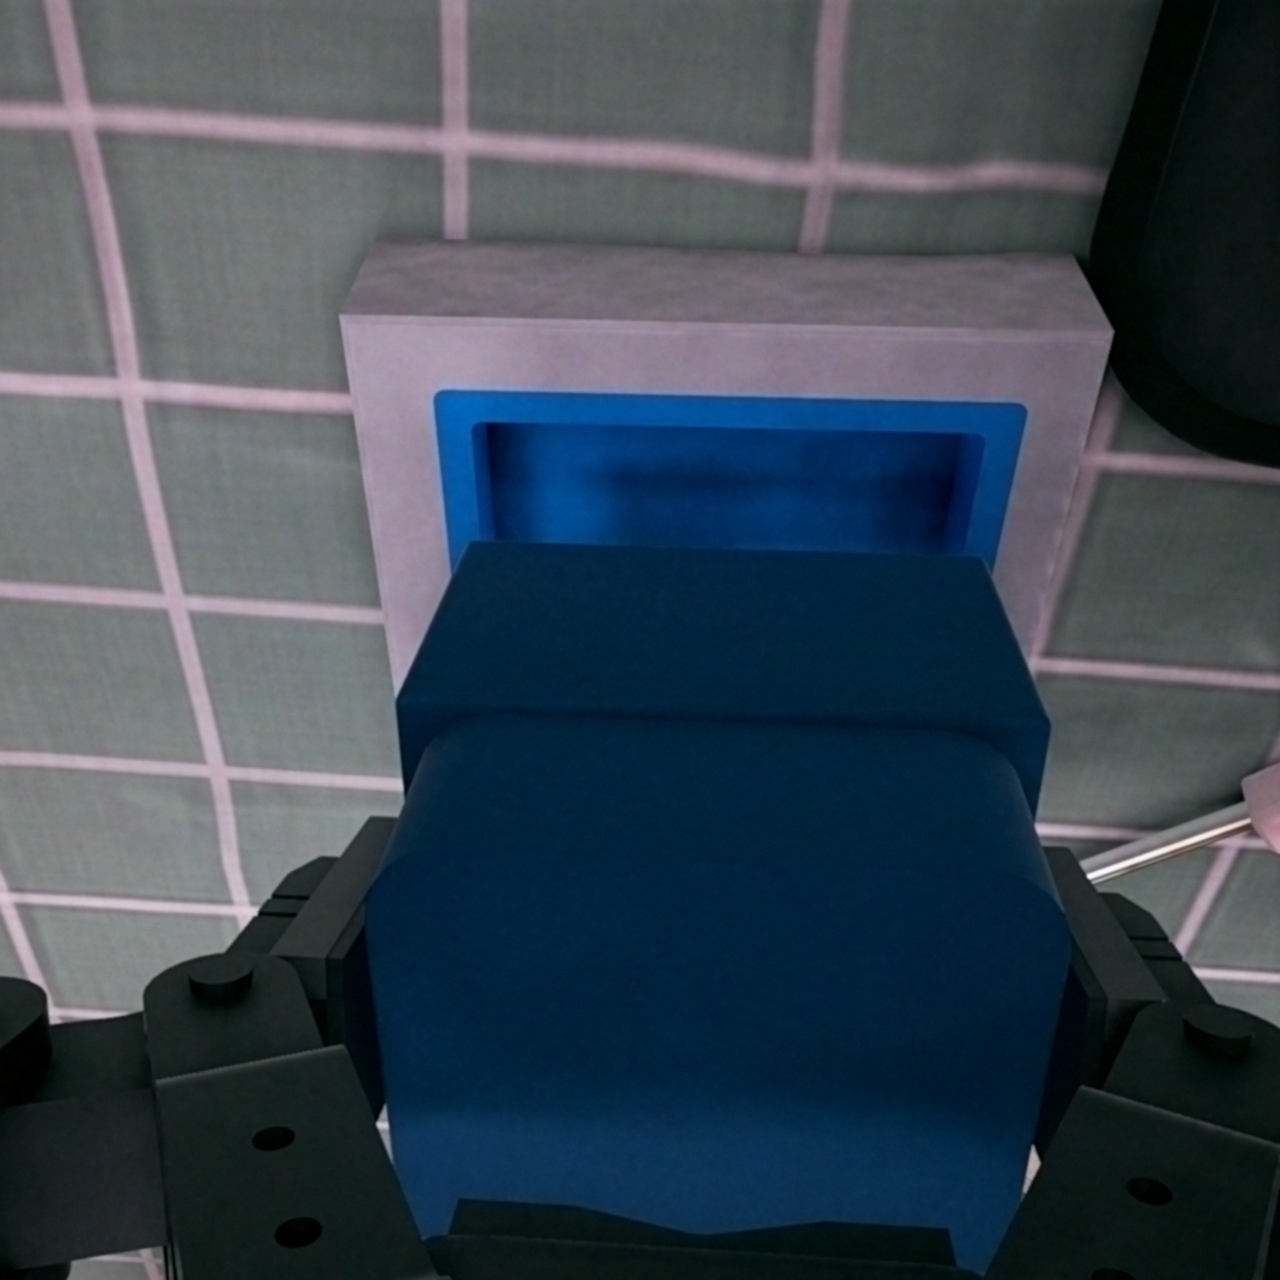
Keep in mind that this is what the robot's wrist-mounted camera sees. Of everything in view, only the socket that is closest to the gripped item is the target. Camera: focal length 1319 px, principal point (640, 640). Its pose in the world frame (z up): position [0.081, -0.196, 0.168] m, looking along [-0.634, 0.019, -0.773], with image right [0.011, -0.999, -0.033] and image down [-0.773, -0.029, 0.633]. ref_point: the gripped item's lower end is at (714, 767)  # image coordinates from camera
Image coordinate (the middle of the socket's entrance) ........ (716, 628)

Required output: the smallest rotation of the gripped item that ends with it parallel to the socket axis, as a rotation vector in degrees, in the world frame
[2, -12, 0]

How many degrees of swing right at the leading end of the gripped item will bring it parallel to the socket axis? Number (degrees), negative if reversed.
-1

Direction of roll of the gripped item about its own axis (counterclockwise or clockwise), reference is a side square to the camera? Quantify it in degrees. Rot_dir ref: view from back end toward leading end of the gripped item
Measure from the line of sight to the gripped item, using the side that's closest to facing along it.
0 degrees

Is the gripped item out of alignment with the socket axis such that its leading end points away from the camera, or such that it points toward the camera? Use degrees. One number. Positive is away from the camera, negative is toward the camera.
12

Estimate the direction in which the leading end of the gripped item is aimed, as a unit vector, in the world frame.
[-0.20, -0.04, -0.98]

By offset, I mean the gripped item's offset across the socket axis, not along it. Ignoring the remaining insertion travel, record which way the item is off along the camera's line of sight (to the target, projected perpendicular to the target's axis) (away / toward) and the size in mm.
Away, 7.5 mm

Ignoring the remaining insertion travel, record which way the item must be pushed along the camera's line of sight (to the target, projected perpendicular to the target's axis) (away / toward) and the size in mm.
Toward, 7.5 mm

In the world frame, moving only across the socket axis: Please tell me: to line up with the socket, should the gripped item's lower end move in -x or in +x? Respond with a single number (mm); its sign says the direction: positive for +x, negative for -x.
7.5

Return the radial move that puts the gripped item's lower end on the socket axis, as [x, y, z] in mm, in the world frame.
[7.5, -0.1, 0.0]

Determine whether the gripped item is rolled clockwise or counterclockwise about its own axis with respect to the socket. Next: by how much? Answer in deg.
Counterclockwise, 1 degree

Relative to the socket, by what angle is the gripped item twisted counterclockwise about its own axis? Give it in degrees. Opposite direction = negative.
1
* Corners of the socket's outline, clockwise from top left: (470, 421), (987, 433), (914, 796), (500, 783)
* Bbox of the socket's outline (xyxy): [470, 421, 987, 796]
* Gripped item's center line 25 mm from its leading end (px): (711, 885)
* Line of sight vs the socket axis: 39 degrees
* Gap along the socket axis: 19.8 mm
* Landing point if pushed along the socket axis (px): (713, 669)
